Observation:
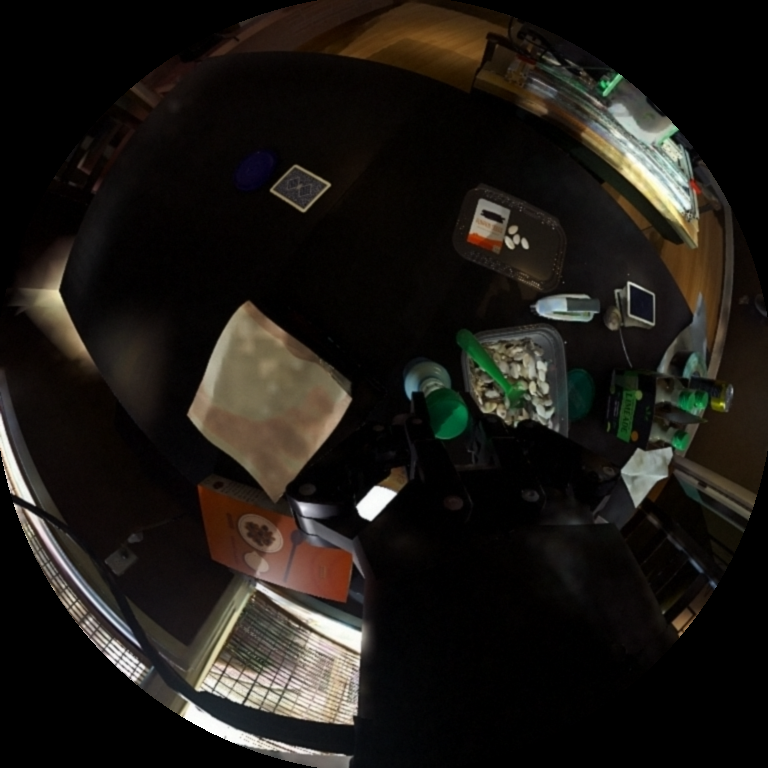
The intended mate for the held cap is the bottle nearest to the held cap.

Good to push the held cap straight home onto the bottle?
No. Tilt the held cap's rear end 8.6 degrees up in the image, pivoting on its leading end. Shift the held cap 3 mm right and 4 mm down in the image. Then slide it straight on.
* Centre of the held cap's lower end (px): x=442, y=407
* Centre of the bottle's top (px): x=437, y=398
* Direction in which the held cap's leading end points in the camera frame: [0.03, -0.30, 0.95]
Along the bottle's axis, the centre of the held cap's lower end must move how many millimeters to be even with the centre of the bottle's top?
Can't tell exactly from nearly end-on: about 34 to 56 mm. A look from the side would settle it.
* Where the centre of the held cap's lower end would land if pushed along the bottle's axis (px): x=433, y=393
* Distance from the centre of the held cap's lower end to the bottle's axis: 5 mm
